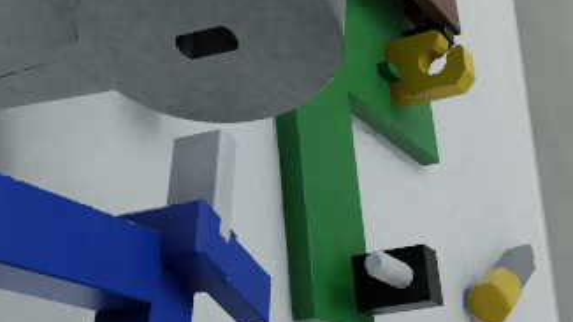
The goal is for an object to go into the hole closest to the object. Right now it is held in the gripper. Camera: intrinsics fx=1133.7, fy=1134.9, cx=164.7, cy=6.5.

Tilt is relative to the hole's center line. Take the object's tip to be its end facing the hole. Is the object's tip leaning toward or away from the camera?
It's leaning toward the camera.
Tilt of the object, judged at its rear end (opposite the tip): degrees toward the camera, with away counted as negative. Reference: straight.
-2°
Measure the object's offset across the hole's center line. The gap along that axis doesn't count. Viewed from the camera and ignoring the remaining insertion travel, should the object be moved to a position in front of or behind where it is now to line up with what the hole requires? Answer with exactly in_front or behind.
in_front
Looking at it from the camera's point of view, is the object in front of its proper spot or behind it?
behind
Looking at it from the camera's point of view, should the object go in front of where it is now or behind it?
front
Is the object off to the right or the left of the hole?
It's off to the right.
